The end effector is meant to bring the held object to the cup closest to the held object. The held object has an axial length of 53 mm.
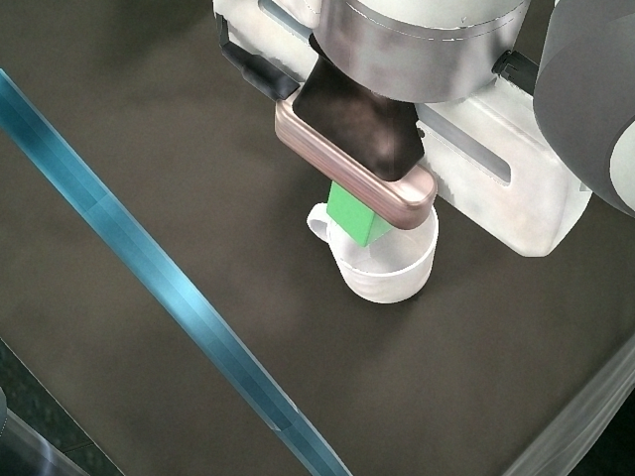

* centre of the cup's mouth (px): [382, 226]
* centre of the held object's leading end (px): [363, 216]
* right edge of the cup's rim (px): [434, 219]
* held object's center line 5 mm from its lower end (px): [365, 211]
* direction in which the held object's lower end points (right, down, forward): [-0.12, 0.56, 0.82]
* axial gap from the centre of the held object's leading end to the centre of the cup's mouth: 13.6 mm
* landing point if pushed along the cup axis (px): [365, 228]
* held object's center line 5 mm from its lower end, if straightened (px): [363, 212]

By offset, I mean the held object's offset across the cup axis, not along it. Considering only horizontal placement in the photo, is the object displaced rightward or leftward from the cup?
It's displaced leftward.

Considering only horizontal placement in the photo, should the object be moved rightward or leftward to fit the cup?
It should be moved rightward.

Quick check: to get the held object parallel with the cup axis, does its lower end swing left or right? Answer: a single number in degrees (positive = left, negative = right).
-14

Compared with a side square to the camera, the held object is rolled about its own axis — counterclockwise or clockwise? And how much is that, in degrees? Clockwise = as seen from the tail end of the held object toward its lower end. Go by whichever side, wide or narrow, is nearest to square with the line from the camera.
34° clockwise

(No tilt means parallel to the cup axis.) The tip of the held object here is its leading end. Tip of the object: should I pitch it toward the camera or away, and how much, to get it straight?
Away, 6°

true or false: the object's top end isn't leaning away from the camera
false
